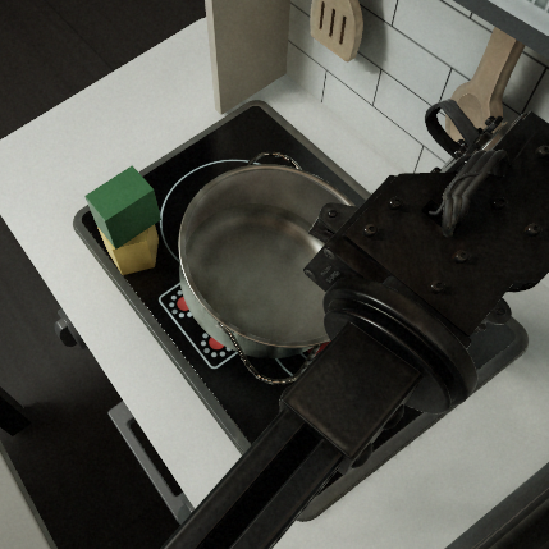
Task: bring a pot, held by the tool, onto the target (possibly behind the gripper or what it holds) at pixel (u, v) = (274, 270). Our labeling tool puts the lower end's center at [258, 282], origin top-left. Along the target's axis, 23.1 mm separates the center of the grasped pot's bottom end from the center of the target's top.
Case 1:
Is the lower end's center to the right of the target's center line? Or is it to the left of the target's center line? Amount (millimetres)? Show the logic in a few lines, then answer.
Lower end at [258, 282], target at [274, 270]
Gap along the axis ≈ 23.1 mm
Pushed straight on, it lands at [258, 297]
Its miss has a component of 15.1 px to the left
Scale that way ≈ 1.45 px/mm
Offset = 15.1 / 1.45 = 10.4 mm
=> Left, 10.4 mm
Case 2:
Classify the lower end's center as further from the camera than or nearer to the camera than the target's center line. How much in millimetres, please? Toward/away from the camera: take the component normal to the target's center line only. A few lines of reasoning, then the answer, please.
Lower end at [258, 282], target at [274, 270]
Gap along the axis ≈ 23.1 mm
Pushed straight on, it lands at [258, 297]
Its miss has a component of 27.6 px nearer to the camera
Scale that way ≈ 1.28 px/mm
Offset = 27.6 / 1.28 = 21.6 mm
=> Nearer, 21.6 mm
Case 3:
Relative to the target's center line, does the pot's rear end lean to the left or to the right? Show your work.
Lower end at [258, 282]
50 mm back along its center line: [278, 250]
If it were straight, that would be at [258, 245]
The difference has a component of 20.3 px to the right
At about 1.71 px/mm, that's 20.3 / 1.71 = 11.9 mm
Its rear end leans asin(11.9 / 50) = 14° that way, so its lower end points to the left
=> Right
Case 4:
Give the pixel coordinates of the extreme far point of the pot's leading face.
[260, 220]
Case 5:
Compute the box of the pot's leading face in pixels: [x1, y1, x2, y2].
[188, 219, 328, 352]
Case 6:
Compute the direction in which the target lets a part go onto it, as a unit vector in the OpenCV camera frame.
[0.16, 0.50, 0.85]
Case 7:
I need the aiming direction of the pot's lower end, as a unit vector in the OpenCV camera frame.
[-0.07, 0.44, 0.90]
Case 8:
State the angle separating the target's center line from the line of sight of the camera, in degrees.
28°
